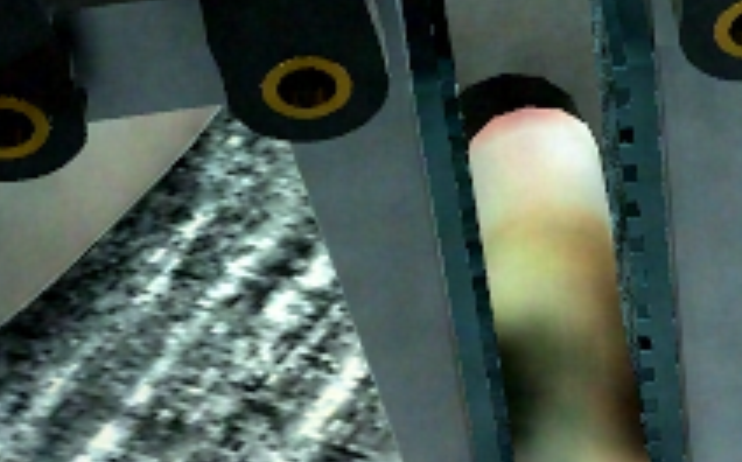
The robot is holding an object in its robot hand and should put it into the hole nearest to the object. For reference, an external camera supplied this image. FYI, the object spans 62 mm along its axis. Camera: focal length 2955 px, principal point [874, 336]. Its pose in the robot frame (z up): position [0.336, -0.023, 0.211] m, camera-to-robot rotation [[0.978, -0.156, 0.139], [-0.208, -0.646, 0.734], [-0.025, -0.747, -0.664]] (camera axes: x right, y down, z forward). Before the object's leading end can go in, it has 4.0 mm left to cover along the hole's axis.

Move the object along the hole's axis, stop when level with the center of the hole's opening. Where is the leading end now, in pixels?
[526, 123]
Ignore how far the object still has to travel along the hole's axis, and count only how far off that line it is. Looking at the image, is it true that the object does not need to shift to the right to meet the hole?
Yes
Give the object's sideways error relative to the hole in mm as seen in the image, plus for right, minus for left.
+2 mm
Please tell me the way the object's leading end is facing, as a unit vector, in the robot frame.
[0.02, 1.00, 0.08]
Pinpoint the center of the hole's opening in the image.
[511, 131]
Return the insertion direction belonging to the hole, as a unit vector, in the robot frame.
[0.03, 1.00, 0.00]
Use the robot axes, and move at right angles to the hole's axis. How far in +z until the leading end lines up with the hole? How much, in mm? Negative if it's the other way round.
-1
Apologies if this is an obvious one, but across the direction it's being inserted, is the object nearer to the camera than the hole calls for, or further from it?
nearer
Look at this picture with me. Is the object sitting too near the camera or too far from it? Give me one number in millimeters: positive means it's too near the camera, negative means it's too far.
+1 mm
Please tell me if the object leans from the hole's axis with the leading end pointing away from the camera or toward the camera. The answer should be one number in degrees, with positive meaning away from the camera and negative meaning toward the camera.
-5
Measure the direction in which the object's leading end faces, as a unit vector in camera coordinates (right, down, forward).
[-0.19, -0.71, 0.68]
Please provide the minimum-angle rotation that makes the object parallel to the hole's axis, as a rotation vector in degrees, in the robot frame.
[-5, 0, 0]
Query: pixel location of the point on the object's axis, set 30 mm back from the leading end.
[566, 370]
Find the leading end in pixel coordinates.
[530, 148]
